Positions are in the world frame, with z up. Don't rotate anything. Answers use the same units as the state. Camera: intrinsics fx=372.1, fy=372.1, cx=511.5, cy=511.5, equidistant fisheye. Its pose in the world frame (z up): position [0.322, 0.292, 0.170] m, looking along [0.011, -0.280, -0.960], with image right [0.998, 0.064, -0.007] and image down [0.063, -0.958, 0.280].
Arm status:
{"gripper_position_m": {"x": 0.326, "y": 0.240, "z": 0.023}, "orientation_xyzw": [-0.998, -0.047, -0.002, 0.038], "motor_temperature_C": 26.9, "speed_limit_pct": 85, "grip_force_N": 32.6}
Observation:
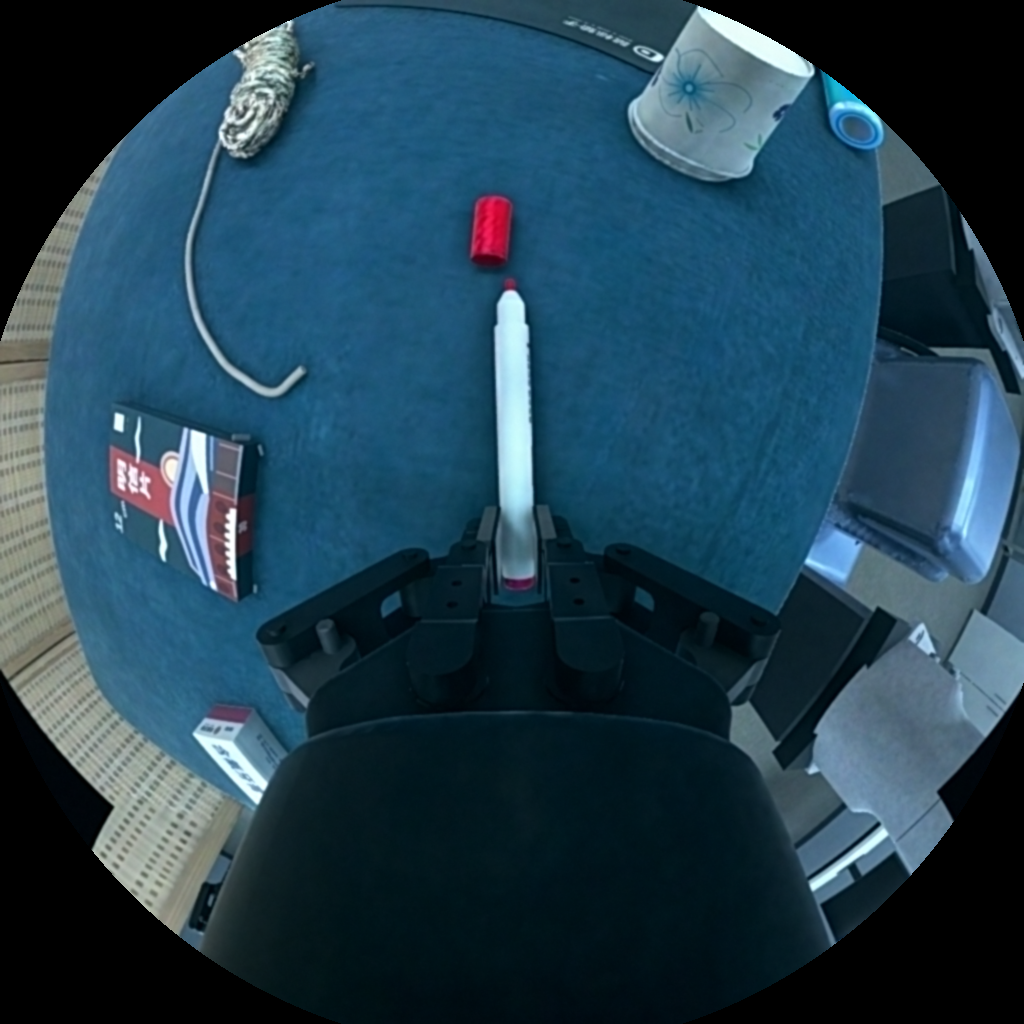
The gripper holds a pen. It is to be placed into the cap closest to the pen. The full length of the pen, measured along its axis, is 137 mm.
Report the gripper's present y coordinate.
0.240
